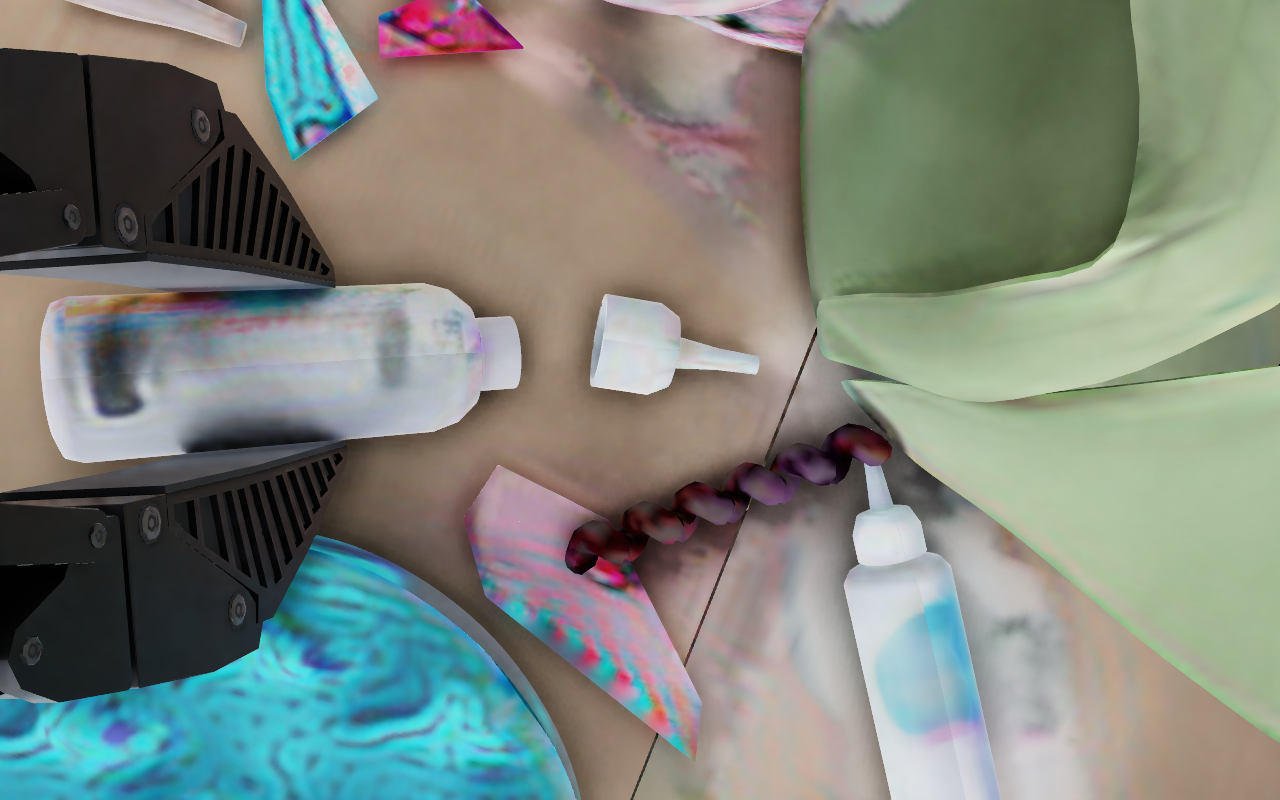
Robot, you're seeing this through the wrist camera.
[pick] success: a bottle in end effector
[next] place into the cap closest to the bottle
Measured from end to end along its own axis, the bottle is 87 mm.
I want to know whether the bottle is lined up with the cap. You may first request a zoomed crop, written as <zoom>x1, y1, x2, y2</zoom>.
<zoom>220, 110, 730, 620</zoom>
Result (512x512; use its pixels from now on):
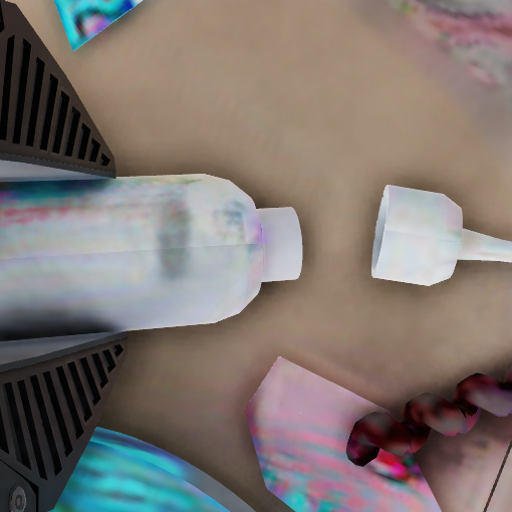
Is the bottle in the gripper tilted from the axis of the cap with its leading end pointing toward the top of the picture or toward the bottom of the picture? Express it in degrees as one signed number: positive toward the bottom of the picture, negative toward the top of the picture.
-12
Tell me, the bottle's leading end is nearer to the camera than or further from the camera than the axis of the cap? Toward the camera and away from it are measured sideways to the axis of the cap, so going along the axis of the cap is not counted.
further
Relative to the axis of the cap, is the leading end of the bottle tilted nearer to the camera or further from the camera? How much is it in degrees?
further, 13°
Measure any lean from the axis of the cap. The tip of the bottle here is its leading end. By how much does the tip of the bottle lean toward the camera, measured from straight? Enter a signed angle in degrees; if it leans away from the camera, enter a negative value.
-13°
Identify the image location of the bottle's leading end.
(293, 243)
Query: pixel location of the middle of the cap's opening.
(379, 231)
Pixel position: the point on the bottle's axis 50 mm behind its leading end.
(44, 259)
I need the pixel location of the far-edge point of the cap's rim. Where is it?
(376, 230)
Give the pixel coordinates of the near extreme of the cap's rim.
(384, 231)
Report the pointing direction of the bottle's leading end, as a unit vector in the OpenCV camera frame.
[0.93, -0.08, 0.36]
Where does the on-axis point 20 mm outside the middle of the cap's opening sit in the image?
(285, 215)
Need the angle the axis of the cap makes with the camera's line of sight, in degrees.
84°
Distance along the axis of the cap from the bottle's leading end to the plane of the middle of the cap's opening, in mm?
17.5 mm
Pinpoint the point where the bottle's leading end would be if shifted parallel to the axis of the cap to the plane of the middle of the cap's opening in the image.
(373, 255)
